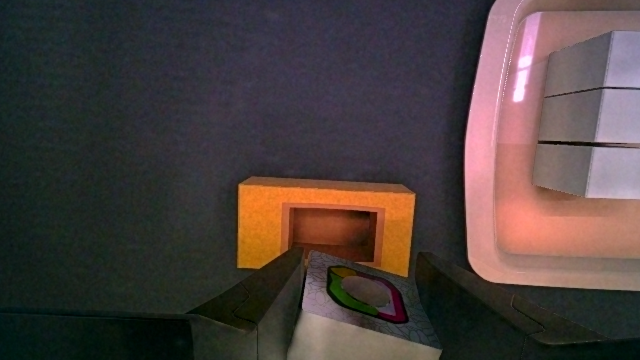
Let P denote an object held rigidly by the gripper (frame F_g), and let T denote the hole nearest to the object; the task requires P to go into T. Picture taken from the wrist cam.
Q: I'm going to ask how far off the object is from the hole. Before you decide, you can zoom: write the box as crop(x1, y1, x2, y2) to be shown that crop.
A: crop(270, 140, 490, 360)
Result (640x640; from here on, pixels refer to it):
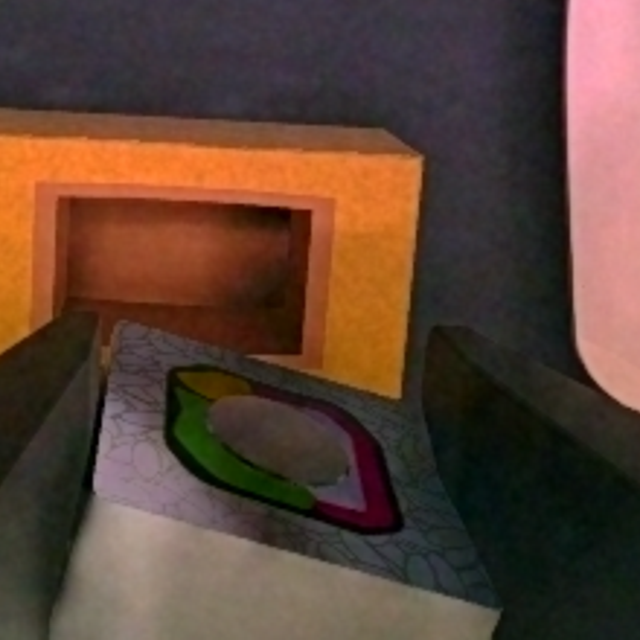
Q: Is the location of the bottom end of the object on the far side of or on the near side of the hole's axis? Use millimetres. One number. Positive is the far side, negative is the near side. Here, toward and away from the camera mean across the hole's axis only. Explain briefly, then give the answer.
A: Leading end at (235, 433), hole at (180, 276)
Gap along the axis ≈ 33.6 mm
Pushed straight in, it lands at (219, 334)
Its miss has a component of 61.8 px to the far side
Scale that way ≈ 5.91 px/mm
Offset = 61.8 / 5.91 = 10.5 mm
Answer: 10.5
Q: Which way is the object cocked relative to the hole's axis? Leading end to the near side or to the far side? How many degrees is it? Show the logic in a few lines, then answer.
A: If it were straight, the object would be seen about 27° from end-on
It's seen about 30° from end-on
Its rear end leans 30 - 27 = 3° to the far side, so its leading end points to the near side
Answer: Near side, 3 degrees
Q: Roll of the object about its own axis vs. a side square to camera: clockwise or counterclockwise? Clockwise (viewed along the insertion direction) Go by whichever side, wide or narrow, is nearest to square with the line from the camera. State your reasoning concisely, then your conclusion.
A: Across its leading end, its midline runs from (93, 392) to (375, 474)
Square to the camera, that would run from (89, 448) to (383, 418)
So it's rolled about 24° clockwise
Answer: Clockwise
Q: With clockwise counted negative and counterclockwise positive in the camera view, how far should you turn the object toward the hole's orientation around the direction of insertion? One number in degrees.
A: +14°
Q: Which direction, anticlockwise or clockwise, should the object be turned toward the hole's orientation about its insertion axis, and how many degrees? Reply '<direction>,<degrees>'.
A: anticlockwise,14
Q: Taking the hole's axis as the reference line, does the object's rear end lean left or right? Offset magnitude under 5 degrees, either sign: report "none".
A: none
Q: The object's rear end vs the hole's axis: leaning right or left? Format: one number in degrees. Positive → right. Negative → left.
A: -1
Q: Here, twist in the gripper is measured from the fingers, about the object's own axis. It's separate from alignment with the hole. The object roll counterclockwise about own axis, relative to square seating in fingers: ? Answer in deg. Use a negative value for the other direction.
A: -15
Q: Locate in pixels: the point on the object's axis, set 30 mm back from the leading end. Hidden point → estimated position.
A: (255, 597)
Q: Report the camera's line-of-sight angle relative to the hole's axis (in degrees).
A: 18 degrees
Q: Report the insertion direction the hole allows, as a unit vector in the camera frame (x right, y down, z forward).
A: [0.02, -0.14, 0.99]
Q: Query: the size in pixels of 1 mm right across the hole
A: 6.2
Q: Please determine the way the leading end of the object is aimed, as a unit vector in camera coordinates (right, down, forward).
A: [0.03, -0.19, 0.98]
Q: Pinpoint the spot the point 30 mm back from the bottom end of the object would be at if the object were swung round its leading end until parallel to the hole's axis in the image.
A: (259, 584)
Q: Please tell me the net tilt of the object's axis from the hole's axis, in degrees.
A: 3 degrees
